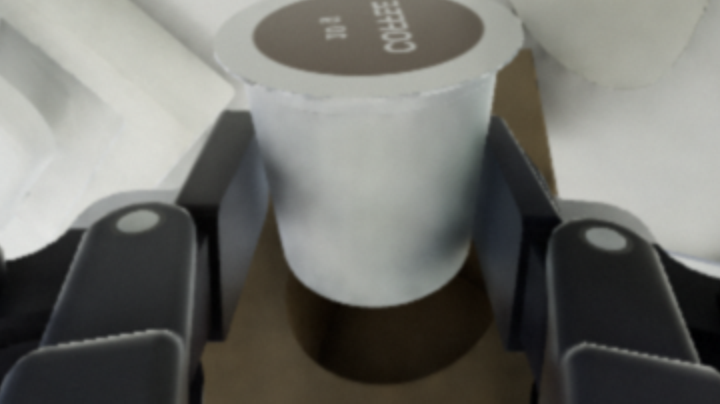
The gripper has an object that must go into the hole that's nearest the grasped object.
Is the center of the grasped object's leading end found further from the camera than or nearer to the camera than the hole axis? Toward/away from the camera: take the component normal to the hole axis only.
further
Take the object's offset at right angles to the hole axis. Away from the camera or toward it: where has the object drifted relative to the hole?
Away from it
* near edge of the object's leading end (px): [398, 307]
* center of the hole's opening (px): [392, 273]
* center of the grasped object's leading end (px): [377, 234]
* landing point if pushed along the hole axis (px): [381, 251]
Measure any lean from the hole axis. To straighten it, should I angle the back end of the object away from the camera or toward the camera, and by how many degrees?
Toward the camera, 6 degrees
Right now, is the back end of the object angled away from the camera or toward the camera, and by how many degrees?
Away from the camera, 6 degrees
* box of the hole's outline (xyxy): [285, 191, 503, 384]
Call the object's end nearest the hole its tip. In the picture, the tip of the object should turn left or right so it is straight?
right
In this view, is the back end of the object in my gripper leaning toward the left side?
No
